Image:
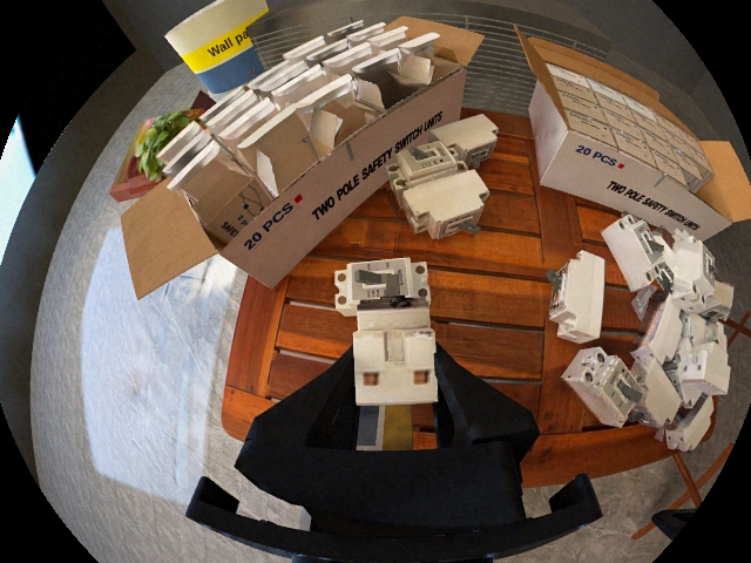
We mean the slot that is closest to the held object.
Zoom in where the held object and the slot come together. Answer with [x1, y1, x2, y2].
[250, 220, 560, 530]
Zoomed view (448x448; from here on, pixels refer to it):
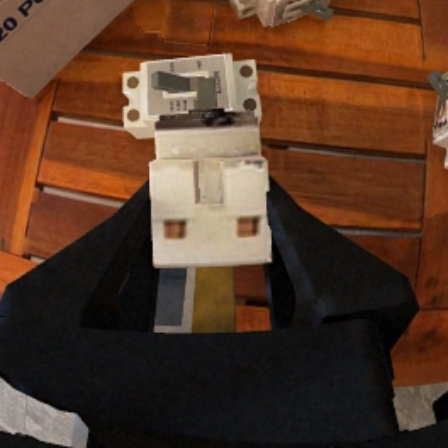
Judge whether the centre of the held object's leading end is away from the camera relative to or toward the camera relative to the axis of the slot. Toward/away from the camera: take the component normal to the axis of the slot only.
toward
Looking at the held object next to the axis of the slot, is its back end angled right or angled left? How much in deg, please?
1° right
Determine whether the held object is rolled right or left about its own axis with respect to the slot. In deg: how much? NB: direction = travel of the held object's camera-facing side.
1° right
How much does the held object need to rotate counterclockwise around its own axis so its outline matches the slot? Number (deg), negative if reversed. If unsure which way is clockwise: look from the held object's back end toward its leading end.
-1
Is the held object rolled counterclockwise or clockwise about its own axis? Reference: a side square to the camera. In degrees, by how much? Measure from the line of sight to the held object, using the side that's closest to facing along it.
1° clockwise
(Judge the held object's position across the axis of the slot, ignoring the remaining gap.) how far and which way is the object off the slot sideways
28.5 mm right
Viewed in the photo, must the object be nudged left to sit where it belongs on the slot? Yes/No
Yes
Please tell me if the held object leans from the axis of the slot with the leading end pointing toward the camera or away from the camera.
toward
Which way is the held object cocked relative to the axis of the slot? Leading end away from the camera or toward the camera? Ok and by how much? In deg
13° toward
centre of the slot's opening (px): [148, 267]
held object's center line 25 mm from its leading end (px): [211, 173]
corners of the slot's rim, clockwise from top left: [128, 228], [195, 228], [180, 326], [81, 319]
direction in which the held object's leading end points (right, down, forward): [0.06, 0.99, -0.11]
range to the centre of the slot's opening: 18.1 cm
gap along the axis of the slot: 20.8 mm
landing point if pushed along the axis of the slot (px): [215, 276]
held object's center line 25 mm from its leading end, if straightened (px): [212, 176]
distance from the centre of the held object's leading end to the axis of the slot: 30.4 mm
